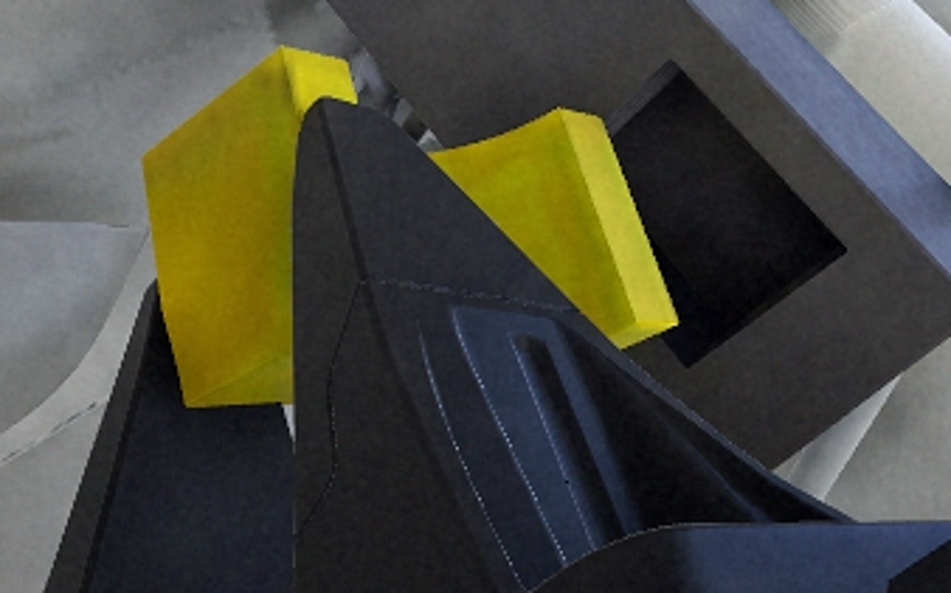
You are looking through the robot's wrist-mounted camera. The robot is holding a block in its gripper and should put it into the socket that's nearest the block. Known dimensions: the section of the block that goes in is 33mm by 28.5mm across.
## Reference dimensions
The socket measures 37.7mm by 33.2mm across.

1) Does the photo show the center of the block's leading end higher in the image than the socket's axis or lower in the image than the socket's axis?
Lower

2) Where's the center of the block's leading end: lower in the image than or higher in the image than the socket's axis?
Lower

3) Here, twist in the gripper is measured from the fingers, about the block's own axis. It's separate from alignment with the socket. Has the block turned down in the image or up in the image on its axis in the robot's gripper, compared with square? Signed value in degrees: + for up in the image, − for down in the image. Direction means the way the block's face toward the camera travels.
-10.5

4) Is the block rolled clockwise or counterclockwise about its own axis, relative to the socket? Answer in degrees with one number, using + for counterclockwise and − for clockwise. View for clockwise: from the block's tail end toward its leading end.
-10.8

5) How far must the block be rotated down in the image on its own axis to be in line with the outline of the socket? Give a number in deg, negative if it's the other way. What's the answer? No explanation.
-10.8

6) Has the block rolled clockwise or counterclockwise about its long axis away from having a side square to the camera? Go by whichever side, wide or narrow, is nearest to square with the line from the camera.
Counterclockwise

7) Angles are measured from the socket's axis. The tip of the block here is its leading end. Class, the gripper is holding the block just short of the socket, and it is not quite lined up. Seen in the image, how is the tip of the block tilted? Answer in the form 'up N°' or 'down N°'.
down 17.2°

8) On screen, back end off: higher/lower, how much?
Higher, 17.2°

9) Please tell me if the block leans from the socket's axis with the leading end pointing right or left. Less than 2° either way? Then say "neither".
Right

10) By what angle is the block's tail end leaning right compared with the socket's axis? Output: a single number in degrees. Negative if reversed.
-11.8
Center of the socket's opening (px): (681, 216)
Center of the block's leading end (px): (565, 254)
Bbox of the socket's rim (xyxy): [537, 52, 847, 377]
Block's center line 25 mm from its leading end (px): (450, 245)
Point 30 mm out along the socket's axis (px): (593, 277)
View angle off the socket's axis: 27.9°

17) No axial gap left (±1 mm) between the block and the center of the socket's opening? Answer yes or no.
No
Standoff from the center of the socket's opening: 0.0141 m
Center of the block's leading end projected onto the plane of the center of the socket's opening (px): (607, 228)
